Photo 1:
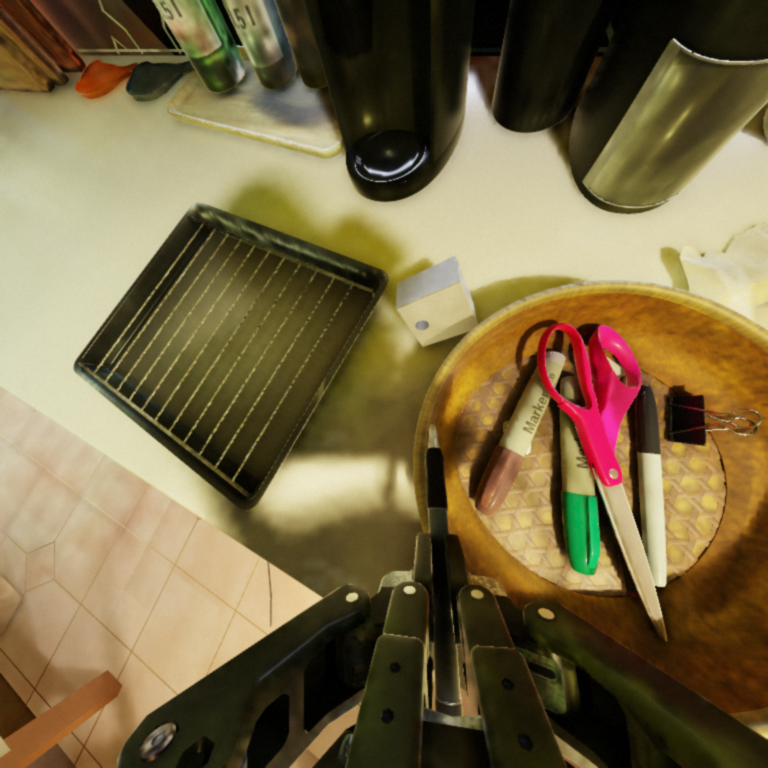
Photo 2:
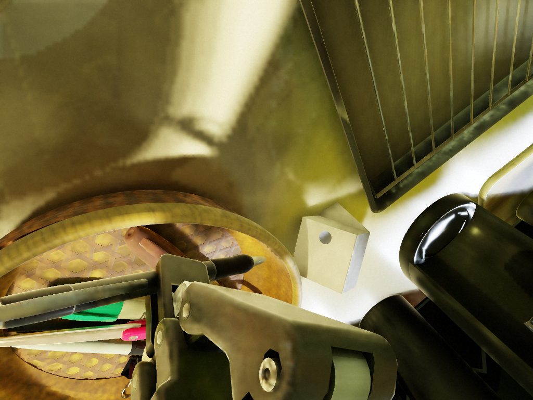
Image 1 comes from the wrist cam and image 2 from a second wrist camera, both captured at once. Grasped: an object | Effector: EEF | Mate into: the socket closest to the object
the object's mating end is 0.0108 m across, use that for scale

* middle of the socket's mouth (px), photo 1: (422, 325)
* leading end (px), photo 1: (432, 424)
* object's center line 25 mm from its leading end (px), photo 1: (434, 464)
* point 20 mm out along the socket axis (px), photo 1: (423, 343)
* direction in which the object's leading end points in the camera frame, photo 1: [0.04, -0.85, 0.53]
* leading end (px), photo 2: (264, 259)
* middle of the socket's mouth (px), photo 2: (325, 237)
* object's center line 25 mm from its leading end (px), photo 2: (238, 264)
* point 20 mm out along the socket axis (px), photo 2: (314, 239)
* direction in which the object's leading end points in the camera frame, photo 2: [0.58, 0.02, 0.81]
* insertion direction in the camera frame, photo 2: [0.57, 0.01, 0.82]
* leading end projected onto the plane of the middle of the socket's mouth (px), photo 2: (327, 244)
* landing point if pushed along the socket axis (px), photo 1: (425, 320)
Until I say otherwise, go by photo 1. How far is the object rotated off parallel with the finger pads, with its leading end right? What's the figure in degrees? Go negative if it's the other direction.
+0.1
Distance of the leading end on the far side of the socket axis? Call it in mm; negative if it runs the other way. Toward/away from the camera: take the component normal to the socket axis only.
-5.4
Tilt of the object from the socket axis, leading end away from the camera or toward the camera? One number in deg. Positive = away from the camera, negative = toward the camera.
-0.8
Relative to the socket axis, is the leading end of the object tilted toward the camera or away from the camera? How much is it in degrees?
0.8° toward
